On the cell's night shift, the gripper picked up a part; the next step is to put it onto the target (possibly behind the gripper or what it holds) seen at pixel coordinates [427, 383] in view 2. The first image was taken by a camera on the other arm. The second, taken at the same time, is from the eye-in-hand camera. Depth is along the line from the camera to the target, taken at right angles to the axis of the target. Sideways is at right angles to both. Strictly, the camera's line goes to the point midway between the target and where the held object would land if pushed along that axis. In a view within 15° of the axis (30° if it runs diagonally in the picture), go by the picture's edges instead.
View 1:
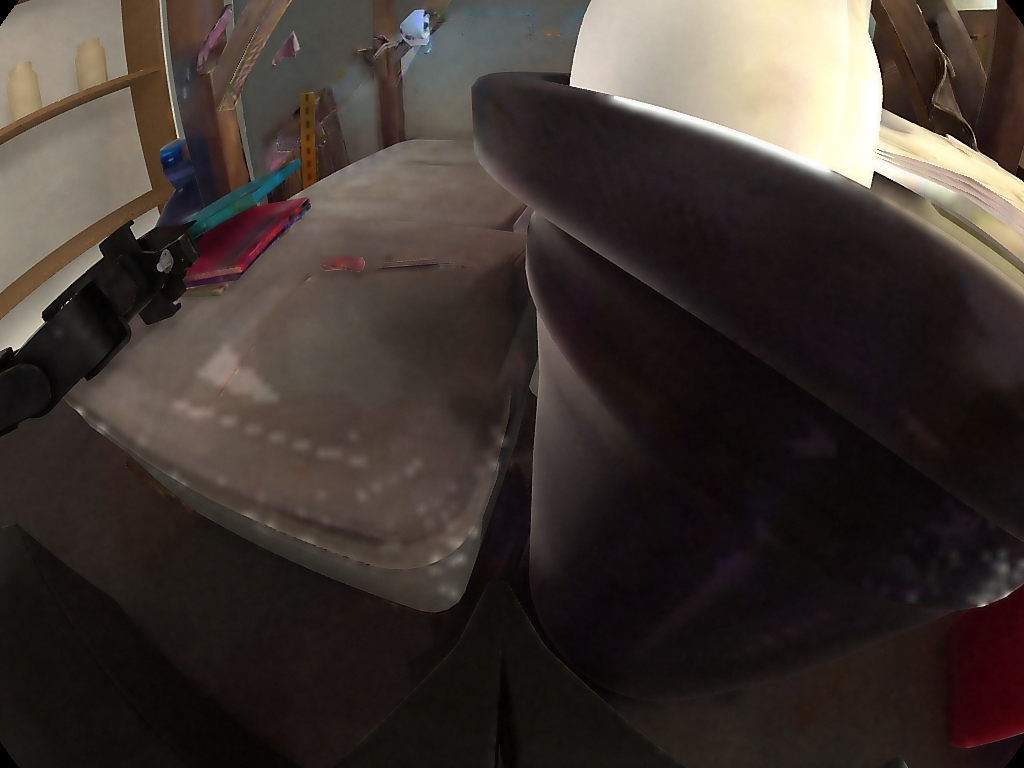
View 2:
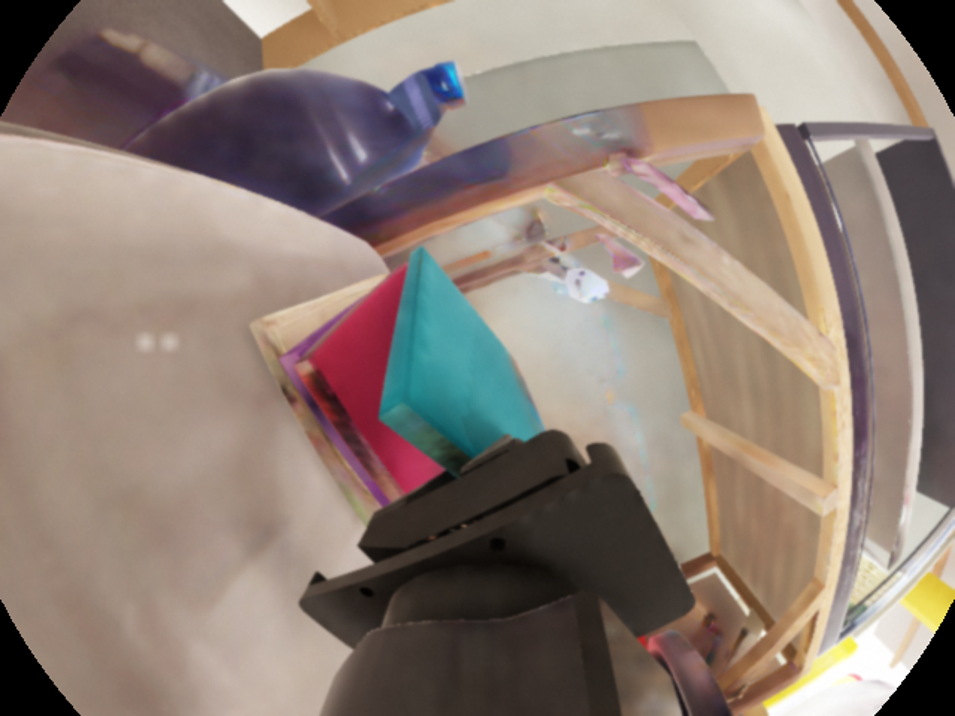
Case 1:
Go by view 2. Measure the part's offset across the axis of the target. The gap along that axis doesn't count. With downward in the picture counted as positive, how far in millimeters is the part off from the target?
+9 mm

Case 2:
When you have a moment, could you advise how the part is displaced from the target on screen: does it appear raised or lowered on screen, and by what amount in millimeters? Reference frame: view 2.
Lowered, 9 mm

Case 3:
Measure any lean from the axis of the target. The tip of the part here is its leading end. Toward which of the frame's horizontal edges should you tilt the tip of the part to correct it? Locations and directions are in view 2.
Toward the top edge

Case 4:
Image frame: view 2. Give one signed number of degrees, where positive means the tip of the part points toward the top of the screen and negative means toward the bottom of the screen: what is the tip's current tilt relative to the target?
-14

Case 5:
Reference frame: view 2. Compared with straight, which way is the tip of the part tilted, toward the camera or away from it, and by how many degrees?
Away from the camera, 5°
